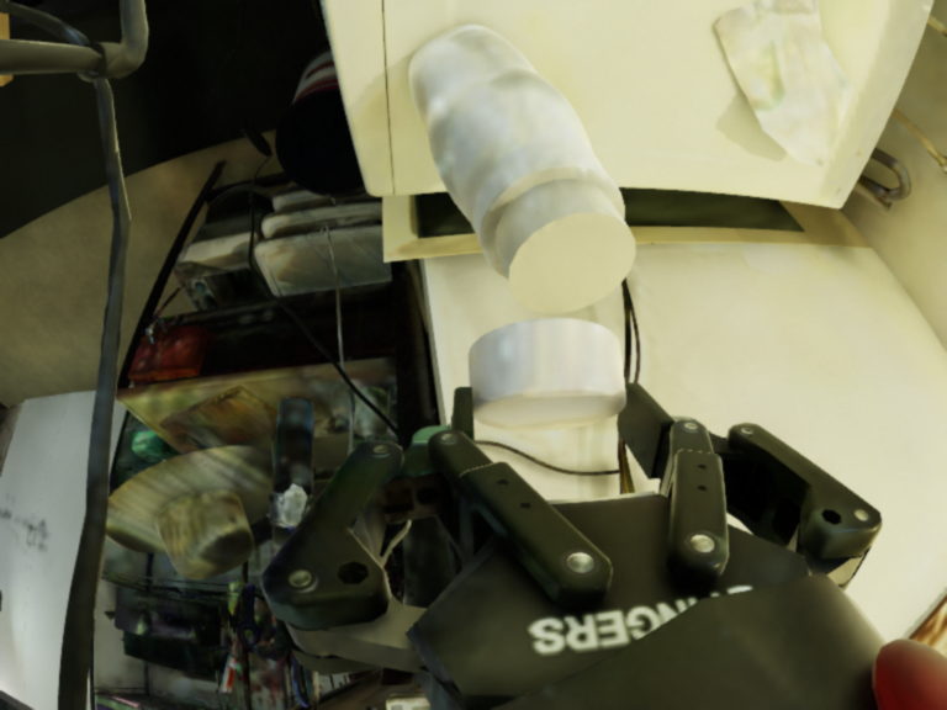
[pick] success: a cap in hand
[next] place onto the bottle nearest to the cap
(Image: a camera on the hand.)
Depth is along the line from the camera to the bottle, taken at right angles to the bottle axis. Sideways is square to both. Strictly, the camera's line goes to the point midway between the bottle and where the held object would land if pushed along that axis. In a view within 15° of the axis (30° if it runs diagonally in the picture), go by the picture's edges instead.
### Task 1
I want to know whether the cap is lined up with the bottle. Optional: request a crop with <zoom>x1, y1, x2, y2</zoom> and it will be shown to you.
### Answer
<zoom>360, 90, 740, 470</zoom>
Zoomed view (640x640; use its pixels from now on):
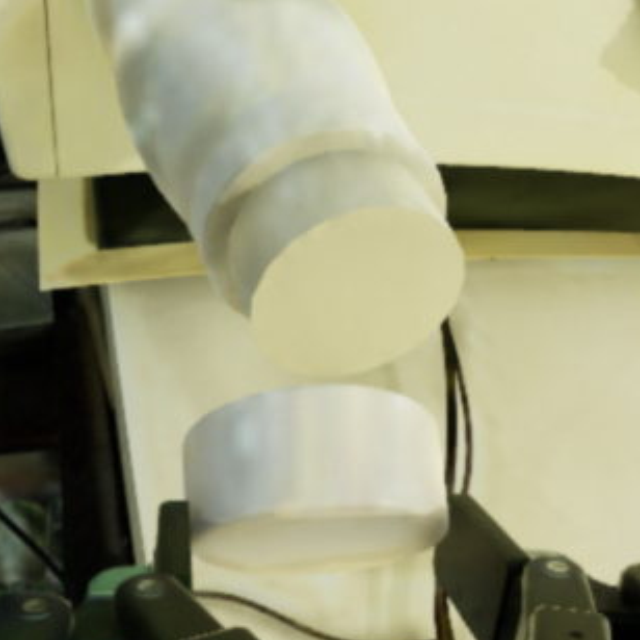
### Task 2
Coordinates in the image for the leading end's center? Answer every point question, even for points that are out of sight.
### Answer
[310, 440]
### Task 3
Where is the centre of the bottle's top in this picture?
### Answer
[362, 299]
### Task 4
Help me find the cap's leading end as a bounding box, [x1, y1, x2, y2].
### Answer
[182, 380, 436, 484]
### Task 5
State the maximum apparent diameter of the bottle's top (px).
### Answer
227 px
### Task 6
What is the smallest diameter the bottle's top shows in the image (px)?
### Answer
154 px
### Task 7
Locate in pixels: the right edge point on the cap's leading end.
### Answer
[436, 420]
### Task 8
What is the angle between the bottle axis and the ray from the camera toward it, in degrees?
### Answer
48°
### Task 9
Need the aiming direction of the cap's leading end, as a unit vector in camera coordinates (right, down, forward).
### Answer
[-0.01, -0.92, 0.39]
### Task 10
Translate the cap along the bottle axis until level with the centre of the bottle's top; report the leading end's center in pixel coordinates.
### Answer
[286, 373]
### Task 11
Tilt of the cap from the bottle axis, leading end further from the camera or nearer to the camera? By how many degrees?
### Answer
nearer, 8°
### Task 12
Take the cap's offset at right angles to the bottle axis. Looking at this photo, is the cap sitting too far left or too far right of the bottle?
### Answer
It's sitting too far left.
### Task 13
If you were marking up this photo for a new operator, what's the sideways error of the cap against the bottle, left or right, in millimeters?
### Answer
Left, 24.6 mm
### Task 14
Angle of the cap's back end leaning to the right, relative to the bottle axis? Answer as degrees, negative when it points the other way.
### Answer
-14
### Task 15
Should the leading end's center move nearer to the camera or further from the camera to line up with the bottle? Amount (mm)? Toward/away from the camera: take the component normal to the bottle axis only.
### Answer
nearer, 15.2 mm
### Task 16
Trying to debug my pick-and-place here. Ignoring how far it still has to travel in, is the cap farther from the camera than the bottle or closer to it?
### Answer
Farther
